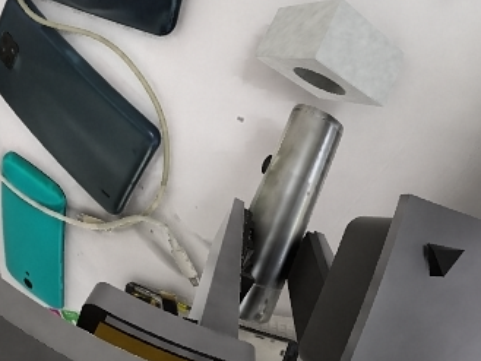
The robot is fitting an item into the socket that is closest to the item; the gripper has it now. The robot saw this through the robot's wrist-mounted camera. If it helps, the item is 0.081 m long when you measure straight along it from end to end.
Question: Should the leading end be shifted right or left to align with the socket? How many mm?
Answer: 5.9 mm left

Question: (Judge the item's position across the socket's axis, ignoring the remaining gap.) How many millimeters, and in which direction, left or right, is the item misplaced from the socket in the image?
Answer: 5.9 mm, right
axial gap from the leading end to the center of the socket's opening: 14.4 mm
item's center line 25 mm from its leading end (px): (294, 175)
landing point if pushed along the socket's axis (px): (333, 86)

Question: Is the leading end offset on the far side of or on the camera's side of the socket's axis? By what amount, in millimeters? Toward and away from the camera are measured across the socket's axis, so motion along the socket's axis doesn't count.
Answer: Can't tell exactly from this view: somewhere between 9.0 mm to the camera's side and 2.0 mm to the far side. I'd look again from closer, or from another side.
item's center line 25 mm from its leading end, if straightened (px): (294, 176)
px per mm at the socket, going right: 2.5
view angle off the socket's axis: 76°
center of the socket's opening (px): (319, 81)

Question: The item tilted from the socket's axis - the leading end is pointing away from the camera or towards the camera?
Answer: away

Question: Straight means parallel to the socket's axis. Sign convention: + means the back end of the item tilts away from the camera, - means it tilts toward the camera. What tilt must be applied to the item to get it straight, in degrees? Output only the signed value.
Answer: +10
